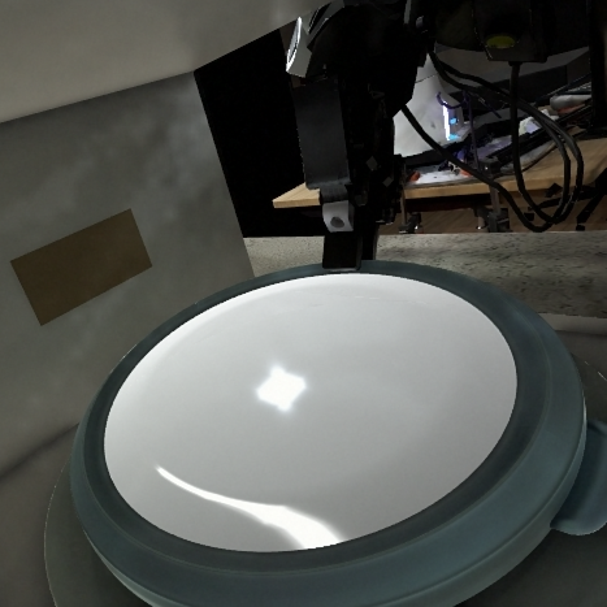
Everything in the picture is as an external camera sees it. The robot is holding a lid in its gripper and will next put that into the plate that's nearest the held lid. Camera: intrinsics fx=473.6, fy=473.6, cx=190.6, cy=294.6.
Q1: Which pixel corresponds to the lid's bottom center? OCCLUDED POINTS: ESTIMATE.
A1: (298, 393)

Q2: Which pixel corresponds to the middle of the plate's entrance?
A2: (297, 419)

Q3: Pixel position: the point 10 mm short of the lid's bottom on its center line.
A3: (293, 377)

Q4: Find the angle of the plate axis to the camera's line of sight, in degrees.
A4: 54

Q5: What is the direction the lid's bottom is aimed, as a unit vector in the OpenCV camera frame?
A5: [0.34, 0.85, 0.41]

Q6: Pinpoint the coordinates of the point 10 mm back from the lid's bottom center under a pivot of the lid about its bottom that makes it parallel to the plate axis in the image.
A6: (293, 376)

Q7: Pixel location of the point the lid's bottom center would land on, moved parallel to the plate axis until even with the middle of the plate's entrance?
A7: (308, 427)

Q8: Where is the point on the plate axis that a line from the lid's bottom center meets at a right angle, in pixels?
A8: (287, 386)

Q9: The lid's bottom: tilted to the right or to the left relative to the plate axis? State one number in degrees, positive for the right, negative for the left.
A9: +1

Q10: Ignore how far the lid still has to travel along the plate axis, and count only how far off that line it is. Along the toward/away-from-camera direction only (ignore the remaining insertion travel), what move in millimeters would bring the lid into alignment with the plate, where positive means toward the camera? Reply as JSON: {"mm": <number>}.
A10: {"mm": -8.6}

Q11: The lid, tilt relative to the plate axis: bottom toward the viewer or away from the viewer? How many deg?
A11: 6° away

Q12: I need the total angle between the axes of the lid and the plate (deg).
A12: 6
